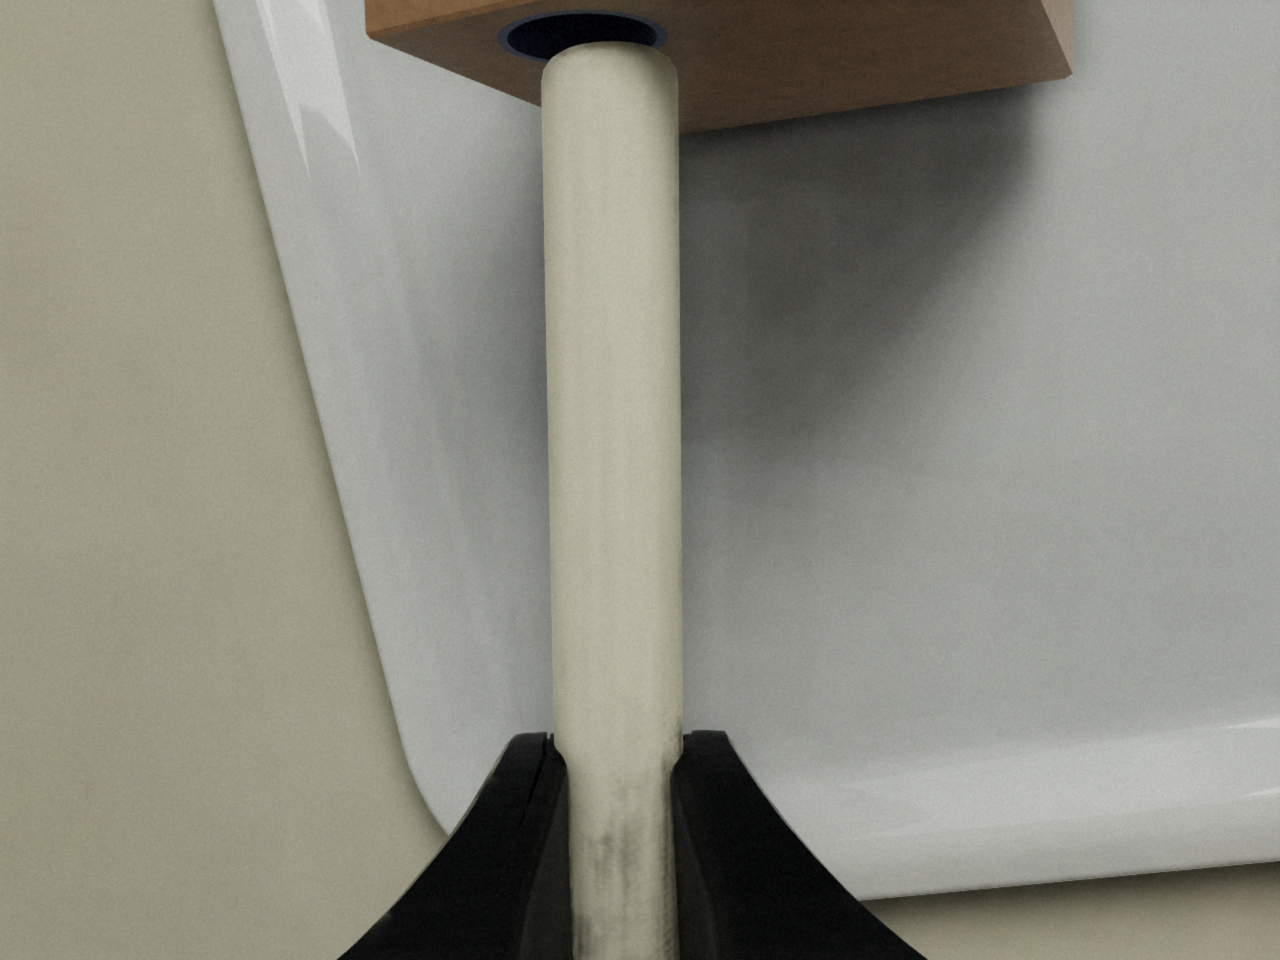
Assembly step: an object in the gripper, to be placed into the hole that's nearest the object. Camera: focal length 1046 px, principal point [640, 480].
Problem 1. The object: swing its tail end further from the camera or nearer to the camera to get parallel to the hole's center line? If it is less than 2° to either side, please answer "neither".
neither
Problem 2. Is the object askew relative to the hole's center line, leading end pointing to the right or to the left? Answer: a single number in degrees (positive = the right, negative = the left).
0
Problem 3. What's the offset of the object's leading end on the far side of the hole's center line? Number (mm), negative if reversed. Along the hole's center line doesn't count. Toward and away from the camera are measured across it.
-3
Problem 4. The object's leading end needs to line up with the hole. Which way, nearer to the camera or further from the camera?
further
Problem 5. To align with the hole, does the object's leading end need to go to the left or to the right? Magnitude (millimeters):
3 mm left
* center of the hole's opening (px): [582, 39]
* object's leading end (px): [609, 55]
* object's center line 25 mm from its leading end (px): [612, 297]
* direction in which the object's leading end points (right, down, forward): [-0.01, -1.00, -0.09]
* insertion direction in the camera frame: [-0.02, -1.00, -0.09]
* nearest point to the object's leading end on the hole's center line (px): [582, 65]
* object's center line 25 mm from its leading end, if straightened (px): [614, 297]
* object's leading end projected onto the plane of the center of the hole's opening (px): [608, 28]
